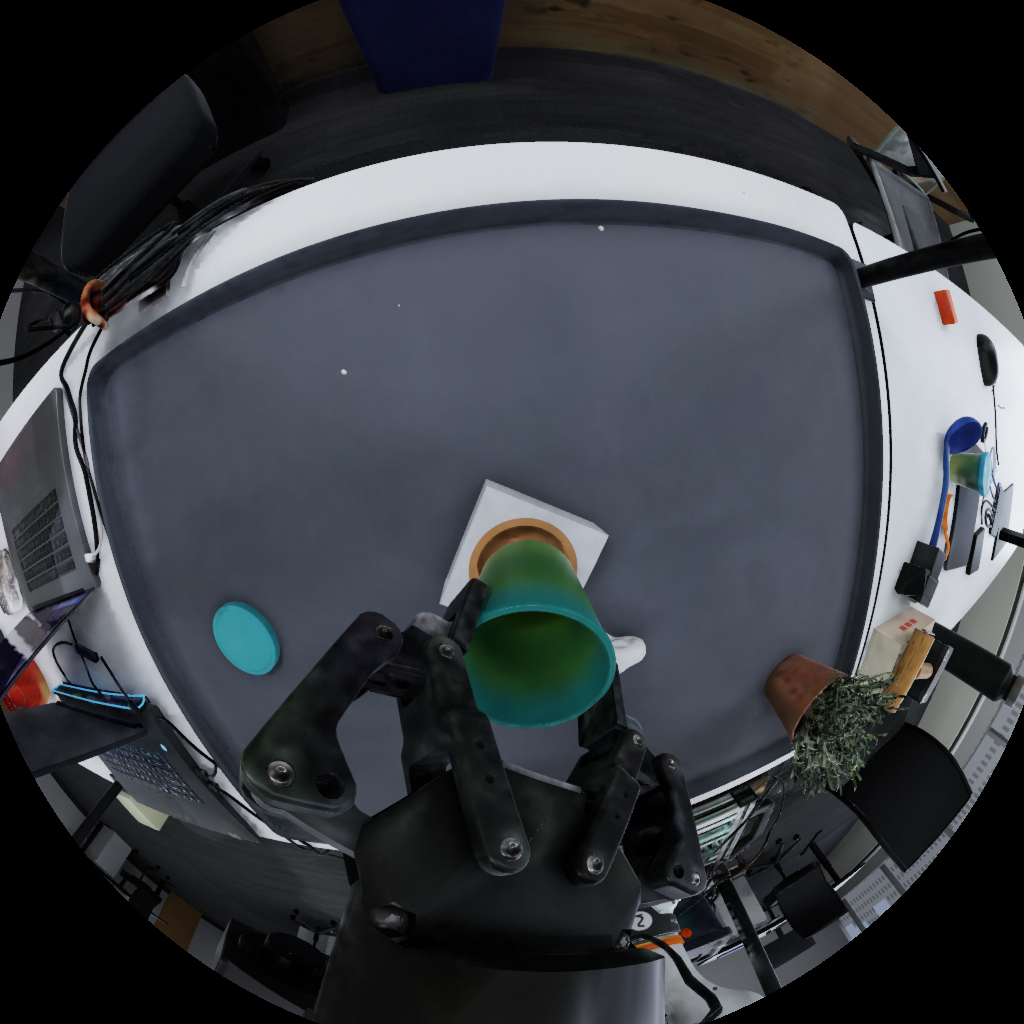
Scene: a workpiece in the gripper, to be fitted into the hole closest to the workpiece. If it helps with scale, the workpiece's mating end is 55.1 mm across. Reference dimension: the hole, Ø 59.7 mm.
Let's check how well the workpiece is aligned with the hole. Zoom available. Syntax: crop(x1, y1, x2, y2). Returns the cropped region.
crop(390, 420, 690, 720)
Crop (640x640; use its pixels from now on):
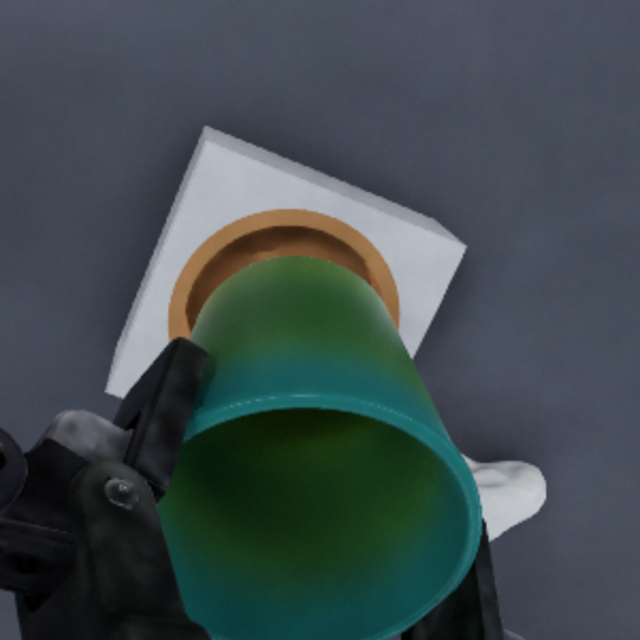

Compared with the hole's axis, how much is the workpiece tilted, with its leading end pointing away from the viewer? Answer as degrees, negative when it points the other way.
-5

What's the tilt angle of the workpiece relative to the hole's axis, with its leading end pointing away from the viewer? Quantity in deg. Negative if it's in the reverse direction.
-5

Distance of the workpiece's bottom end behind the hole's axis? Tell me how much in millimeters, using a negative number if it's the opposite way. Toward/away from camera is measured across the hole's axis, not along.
-4.8

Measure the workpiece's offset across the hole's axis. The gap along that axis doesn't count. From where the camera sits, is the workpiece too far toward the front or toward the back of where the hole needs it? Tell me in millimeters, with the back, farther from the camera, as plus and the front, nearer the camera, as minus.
-4.8 mm

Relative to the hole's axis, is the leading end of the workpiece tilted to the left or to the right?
Right

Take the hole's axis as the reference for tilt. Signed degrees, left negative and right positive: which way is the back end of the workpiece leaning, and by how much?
-7°

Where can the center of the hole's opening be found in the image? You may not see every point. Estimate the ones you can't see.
(285, 323)

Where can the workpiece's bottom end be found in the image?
(293, 344)

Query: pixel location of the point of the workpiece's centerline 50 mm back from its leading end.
(297, 460)

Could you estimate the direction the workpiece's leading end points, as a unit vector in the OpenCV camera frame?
[0.02, -0.31, 0.95]

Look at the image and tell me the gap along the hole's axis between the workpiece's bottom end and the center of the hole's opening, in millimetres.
28.0 mm

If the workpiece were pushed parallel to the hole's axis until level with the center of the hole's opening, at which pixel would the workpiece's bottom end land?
(283, 308)

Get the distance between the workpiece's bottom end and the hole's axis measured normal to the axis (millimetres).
4.8 mm
